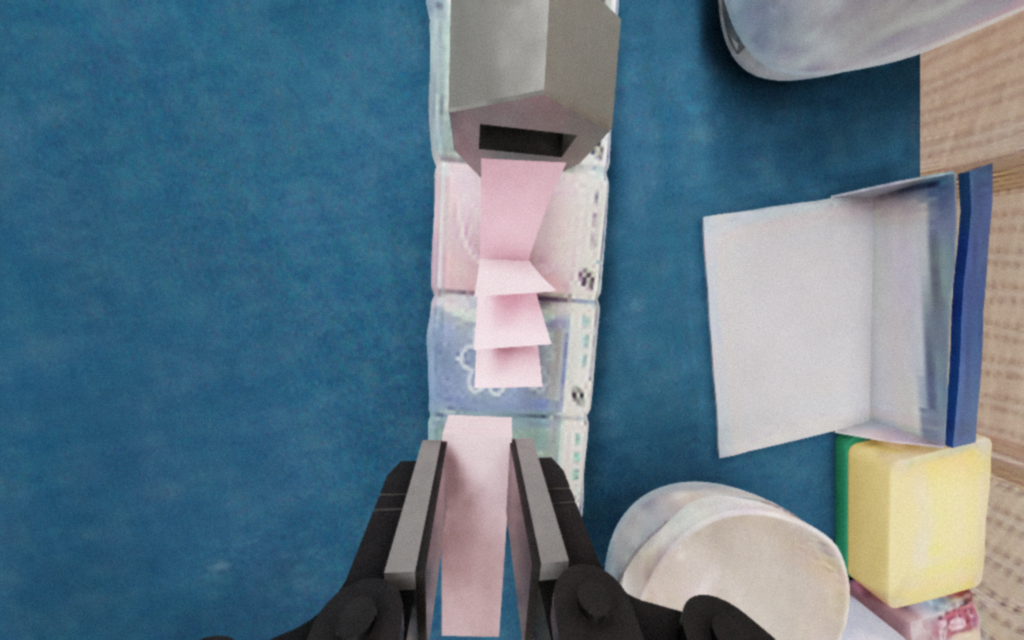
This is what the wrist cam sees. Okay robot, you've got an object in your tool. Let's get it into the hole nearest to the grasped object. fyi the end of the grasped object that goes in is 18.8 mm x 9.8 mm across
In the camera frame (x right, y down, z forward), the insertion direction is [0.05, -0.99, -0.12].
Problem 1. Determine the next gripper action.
Tilt the object's rear end 8° toward the camera, pivoting on its leading end. Roll it 6° clockwise, as seen from its rear end. Shift the object 8.9 mm right and 4.9 mm toward the camera. Then guide it straight in.

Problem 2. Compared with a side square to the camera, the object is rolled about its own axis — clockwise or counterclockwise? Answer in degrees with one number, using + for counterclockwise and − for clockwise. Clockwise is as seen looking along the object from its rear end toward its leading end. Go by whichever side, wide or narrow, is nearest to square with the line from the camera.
4

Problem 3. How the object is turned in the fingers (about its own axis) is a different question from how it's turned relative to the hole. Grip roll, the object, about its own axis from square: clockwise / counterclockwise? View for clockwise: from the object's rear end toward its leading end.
counterclockwise

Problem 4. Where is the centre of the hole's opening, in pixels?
x=524, y=142

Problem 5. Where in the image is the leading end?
x=478, y=425

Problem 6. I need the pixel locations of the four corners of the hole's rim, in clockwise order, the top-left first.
x=480, y=124, x=577, y=135, x=561, y=157, x=478, y=148

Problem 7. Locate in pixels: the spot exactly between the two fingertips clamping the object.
x=477, y=484

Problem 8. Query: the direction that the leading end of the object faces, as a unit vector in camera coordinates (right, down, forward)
[0.06, -0.96, -0.27]

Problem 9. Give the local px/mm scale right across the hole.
4.2

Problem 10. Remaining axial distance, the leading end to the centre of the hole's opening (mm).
74.0 mm

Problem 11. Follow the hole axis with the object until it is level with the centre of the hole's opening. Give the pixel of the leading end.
x=488, y=148
